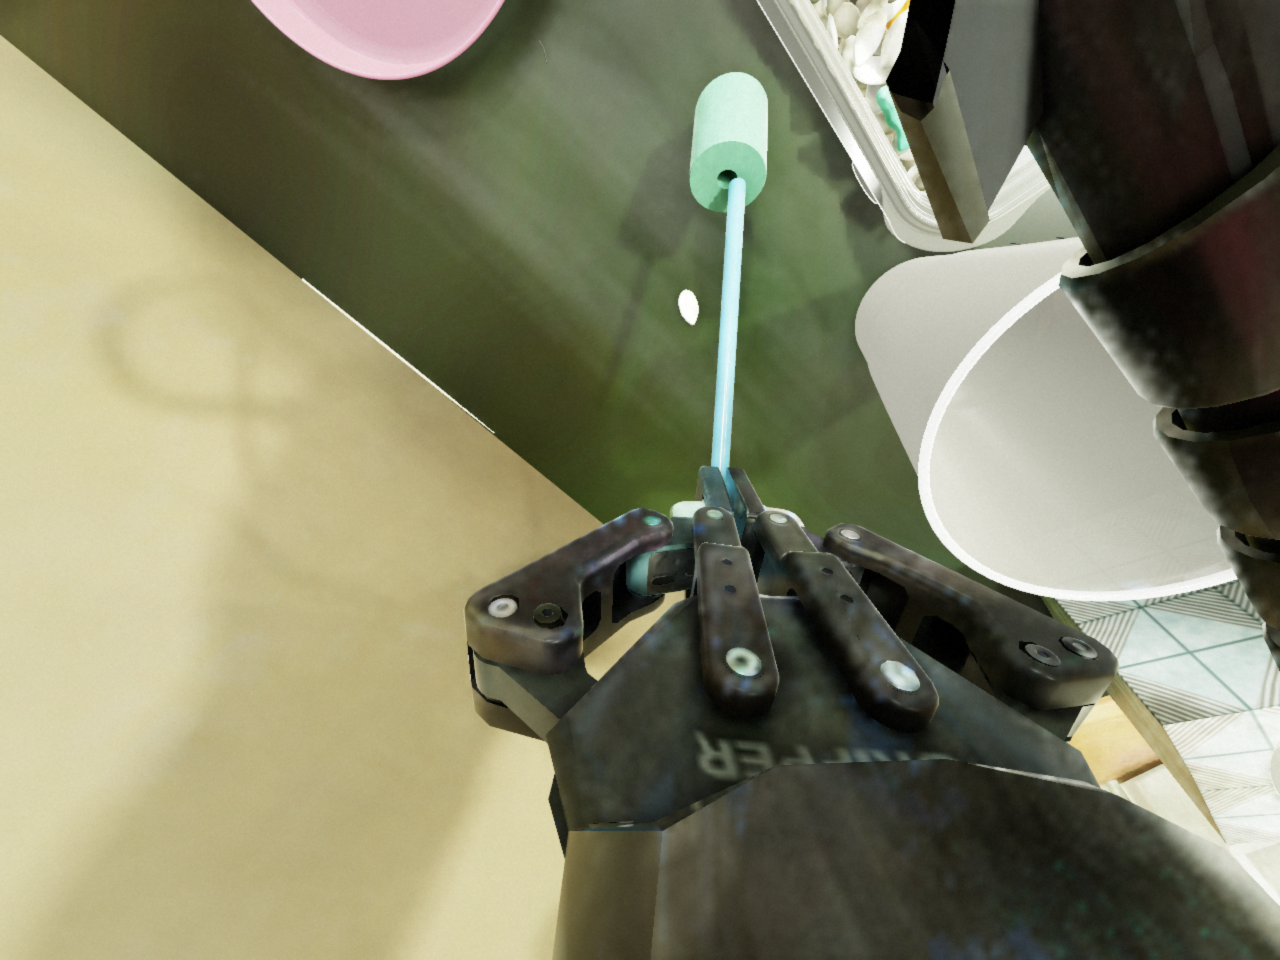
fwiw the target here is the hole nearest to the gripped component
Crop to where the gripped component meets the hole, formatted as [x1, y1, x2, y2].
[680, 140, 780, 240]
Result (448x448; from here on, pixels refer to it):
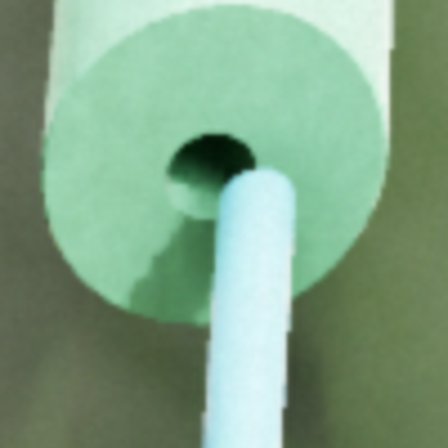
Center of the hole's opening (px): (211, 177)
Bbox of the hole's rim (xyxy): [164, 133, 257, 219]
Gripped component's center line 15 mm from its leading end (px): (248, 345)
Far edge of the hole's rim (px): (209, 219)
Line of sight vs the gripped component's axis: 50.3°
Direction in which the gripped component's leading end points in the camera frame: [0.08, -0.99, 0.10]
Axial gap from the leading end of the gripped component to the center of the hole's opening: 2.1 mm
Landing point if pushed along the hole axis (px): (258, 174)
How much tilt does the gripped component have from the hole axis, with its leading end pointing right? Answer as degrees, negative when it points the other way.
0.6
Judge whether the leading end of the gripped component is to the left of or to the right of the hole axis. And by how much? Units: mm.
4.2 mm right
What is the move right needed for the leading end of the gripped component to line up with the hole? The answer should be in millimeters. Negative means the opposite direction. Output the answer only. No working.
-4.2
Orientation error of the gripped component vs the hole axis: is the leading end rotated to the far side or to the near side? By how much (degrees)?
11.9° to the near side
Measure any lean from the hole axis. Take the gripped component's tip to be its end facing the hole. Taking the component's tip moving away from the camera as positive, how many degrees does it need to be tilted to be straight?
11.9°
